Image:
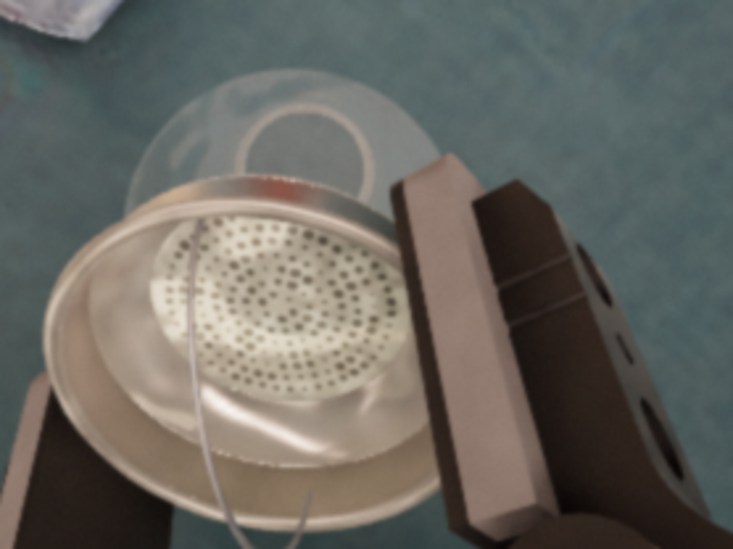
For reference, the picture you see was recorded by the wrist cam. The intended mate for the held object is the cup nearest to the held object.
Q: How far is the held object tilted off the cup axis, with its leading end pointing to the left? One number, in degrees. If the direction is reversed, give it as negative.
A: -6

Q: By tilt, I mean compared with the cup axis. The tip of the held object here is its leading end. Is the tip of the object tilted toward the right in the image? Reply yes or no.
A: yes

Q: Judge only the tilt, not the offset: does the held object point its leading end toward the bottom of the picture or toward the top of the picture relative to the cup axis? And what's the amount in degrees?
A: 26° up

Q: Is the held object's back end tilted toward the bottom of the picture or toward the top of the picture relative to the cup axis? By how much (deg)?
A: 26° down

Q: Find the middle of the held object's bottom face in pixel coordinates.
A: (277,305)

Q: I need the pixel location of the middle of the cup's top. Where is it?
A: (291,241)

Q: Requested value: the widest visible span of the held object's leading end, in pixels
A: 301

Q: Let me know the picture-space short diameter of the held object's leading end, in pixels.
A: 230

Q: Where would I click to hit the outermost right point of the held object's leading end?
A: (430,317)

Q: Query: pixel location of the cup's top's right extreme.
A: (464,242)

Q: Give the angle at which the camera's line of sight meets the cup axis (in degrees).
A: 10

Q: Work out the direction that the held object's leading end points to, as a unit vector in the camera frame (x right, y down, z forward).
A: [0.14, -0.51, 0.85]

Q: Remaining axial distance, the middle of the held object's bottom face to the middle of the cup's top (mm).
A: Hard to tell from nearly end-on: about 43 to 58 mm. A side view would settle it.

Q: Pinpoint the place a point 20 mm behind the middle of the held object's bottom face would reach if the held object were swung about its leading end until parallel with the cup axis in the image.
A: (268,353)

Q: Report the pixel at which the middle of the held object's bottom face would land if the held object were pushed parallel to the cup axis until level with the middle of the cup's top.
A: (289,243)

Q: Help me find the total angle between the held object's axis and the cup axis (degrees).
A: 27
